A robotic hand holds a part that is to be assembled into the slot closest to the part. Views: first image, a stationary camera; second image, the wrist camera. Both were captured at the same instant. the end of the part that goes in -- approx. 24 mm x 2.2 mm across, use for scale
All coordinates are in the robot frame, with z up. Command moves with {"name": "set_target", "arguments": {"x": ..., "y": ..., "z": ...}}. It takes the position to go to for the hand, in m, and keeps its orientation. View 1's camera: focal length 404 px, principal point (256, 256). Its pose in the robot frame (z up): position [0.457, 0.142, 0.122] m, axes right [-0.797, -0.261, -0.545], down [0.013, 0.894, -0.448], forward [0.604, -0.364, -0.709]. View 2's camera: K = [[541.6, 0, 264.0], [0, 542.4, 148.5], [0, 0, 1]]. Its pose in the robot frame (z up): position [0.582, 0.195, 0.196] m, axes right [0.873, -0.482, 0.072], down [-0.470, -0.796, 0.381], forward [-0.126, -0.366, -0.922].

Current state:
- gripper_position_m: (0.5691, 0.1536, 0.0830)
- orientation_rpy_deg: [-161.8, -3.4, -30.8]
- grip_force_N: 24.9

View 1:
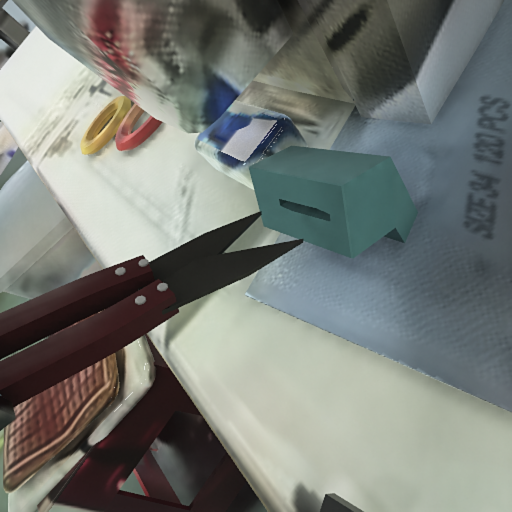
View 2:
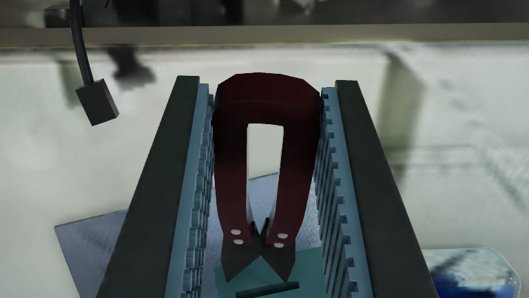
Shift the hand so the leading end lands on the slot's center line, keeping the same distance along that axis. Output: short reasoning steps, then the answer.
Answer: Now at (0.5691, 0.1536, 0.0830)
Move by (0.0039, -0.0008, -0.0015)
x: 0.5691 + 0.0039 = 0.5730
y: 0.1536 - 0.0008 = 0.1528
z: 0.0830 - 0.0015 = 0.0815
Final answer: {"name": "set_target", "arguments": {"x": 0.5730, "y": 0.1528, "z": 0.0815}}

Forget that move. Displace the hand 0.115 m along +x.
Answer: {"name": "set_target", "arguments": {"x": 0.6841, "y": 0.1536, "z": 0.0830}}
